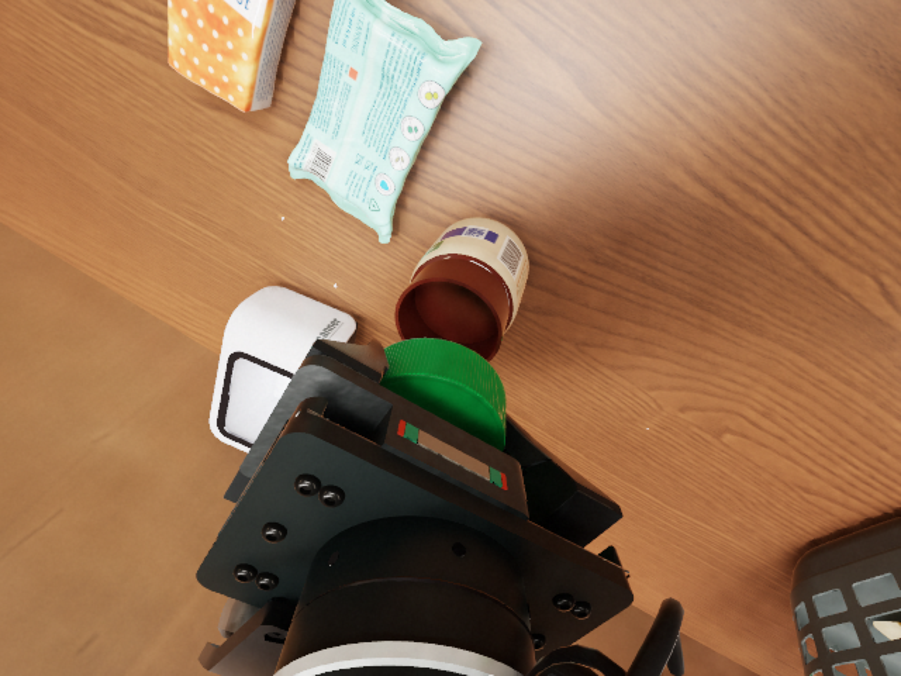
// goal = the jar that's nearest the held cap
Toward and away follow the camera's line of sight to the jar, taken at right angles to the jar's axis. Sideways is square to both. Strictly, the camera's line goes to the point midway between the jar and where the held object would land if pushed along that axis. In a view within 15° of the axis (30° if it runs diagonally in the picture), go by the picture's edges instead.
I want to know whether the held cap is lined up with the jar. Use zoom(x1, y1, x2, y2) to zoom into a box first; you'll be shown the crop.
zoom(250, 180, 570, 500)
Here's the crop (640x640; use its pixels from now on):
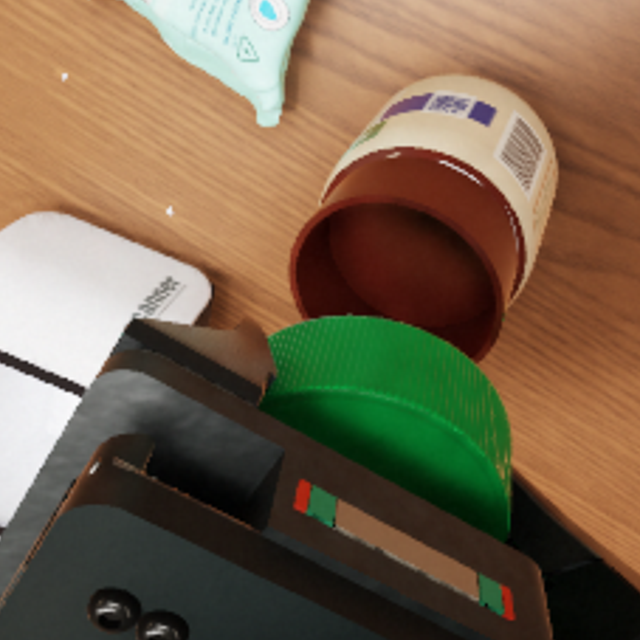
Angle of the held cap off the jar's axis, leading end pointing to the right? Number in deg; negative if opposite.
-9
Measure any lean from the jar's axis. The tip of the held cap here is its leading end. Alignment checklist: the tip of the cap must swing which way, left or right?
right
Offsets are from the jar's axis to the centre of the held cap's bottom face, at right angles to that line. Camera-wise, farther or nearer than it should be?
Farther
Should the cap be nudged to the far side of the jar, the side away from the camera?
No
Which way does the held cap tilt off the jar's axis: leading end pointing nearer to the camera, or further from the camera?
further
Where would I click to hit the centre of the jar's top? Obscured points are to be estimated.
(393, 296)
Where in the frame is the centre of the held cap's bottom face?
(363, 437)
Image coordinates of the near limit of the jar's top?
(434, 208)
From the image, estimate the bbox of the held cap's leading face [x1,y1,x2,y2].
[219, 315, 510, 539]
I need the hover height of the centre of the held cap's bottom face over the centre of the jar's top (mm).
40 mm
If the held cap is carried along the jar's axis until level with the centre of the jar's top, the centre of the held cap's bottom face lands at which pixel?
(410, 335)
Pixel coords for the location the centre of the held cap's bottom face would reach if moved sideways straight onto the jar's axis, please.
(341, 395)
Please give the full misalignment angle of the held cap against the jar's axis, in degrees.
11°
